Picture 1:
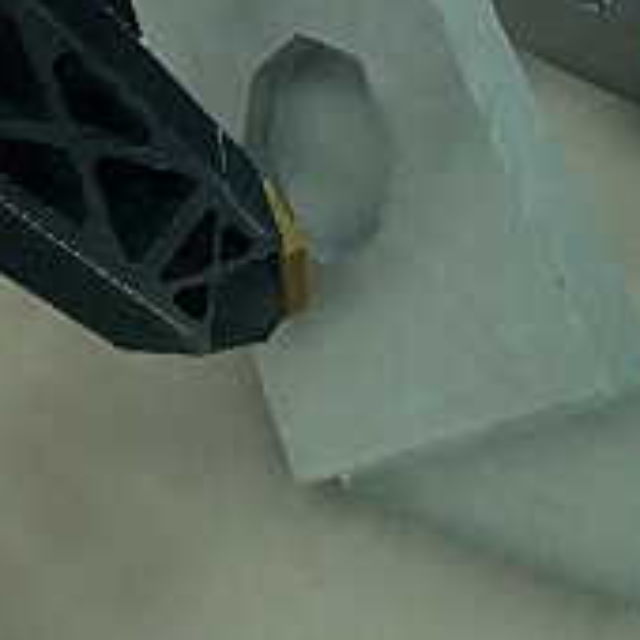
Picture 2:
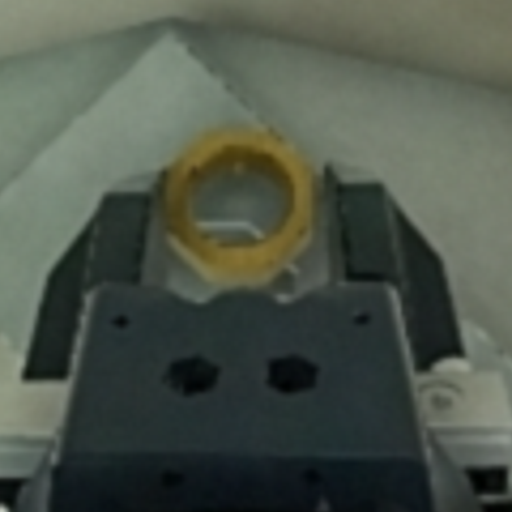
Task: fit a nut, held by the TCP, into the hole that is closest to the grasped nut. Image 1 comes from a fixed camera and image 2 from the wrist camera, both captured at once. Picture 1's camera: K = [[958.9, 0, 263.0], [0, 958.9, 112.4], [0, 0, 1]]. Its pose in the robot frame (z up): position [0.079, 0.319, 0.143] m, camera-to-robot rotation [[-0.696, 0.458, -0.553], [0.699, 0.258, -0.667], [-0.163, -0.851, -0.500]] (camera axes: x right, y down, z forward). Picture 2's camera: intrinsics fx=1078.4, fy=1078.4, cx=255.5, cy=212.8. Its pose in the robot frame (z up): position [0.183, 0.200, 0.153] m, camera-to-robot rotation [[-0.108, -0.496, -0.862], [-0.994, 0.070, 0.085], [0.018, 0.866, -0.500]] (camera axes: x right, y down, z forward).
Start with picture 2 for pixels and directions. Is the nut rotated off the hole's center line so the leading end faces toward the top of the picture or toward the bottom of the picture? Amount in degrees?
Down, 14.0°
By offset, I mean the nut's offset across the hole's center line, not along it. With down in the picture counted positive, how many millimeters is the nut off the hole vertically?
-16.9 mm
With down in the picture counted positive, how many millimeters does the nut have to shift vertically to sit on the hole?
16.9 mm
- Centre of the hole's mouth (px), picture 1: x=310, y=148
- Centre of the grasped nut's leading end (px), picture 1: x=251, y=239
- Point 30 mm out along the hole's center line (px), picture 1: x=141, y=173
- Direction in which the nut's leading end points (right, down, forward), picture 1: [0.77, -0.32, 0.55]
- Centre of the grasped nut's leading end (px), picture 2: x=239, y=216
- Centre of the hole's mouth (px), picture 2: x=212, y=306
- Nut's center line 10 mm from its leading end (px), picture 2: x=238, y=195
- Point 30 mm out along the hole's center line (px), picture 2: x=209, y=294
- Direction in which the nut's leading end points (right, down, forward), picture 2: [0.01, 0.39, 0.92]
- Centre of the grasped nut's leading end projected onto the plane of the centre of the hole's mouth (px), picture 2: x=239, y=220
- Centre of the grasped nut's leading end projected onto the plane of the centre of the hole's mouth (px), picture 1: x=274, y=234
